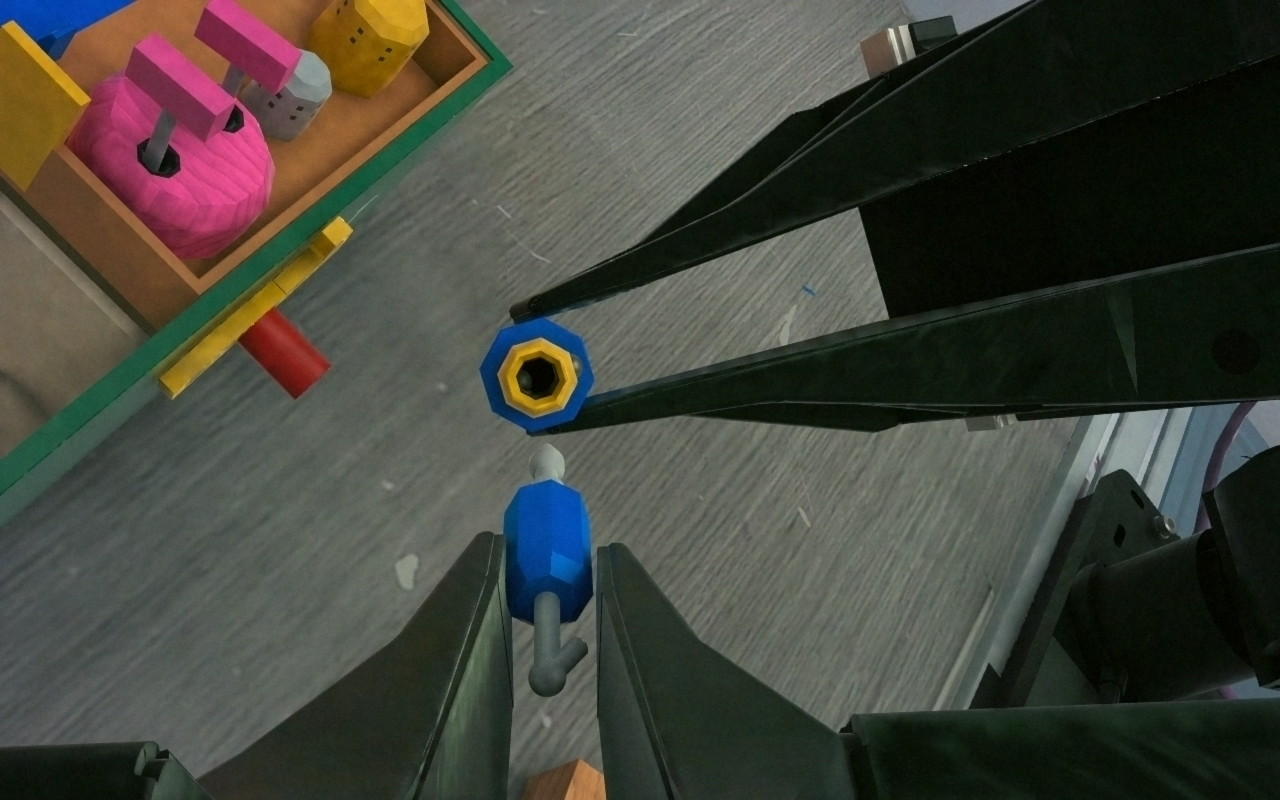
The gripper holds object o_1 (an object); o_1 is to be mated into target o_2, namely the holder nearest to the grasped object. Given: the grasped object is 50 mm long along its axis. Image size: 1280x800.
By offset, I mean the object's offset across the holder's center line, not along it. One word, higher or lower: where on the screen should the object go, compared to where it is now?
higher
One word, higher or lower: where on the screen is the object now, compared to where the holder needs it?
lower
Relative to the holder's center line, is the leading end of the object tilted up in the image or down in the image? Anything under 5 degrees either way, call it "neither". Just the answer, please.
Up
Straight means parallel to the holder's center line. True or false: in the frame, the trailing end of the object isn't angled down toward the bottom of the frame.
False
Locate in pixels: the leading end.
(546, 448)
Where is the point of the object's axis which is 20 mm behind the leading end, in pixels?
(546, 528)
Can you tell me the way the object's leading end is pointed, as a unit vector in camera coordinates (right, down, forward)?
[-0.06, -0.42, 0.91]
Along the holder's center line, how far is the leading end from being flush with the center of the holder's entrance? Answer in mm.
Hard to tell from nearly end-on: probably 15 to 36 mm. A side view would settle it.
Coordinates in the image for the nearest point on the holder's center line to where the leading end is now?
(535, 391)
